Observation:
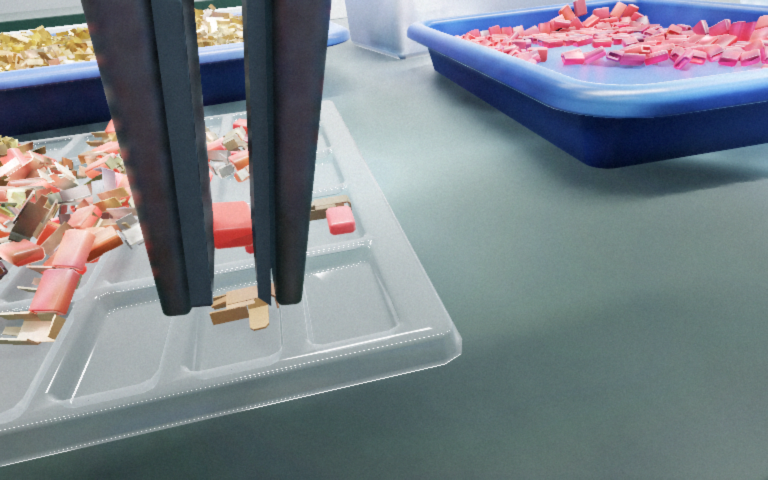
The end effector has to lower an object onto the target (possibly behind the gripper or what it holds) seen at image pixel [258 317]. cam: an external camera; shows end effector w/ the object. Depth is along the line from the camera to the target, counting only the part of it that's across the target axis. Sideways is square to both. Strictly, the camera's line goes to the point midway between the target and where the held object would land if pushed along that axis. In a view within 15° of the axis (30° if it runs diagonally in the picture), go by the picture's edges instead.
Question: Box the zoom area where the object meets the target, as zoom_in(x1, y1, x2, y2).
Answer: zoom_in(160, 190, 390, 420)
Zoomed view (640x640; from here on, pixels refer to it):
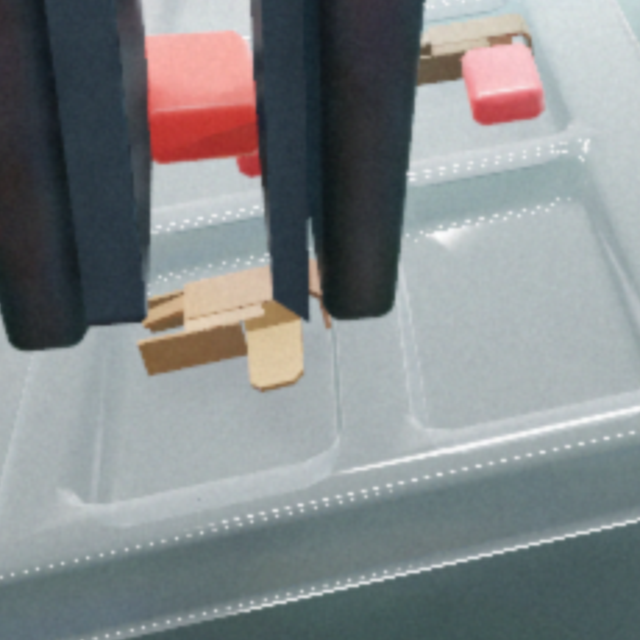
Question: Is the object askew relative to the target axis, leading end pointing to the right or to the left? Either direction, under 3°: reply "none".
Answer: left
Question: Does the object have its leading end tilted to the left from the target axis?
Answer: yes
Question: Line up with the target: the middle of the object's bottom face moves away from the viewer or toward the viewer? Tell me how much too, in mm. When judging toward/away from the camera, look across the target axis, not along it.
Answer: away, 6 mm
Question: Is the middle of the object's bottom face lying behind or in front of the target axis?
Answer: in front
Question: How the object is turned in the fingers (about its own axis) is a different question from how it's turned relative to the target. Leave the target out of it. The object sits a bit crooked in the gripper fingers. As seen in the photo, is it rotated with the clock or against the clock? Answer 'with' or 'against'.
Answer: against
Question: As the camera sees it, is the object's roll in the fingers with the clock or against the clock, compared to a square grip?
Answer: against the clock
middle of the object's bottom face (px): (200, 125)
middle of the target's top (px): (274, 353)
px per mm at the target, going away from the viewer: 7.3
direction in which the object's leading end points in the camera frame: [-0.10, 0.86, 0.49]
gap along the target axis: 25 mm
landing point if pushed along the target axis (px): (278, 398)
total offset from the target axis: 6 mm
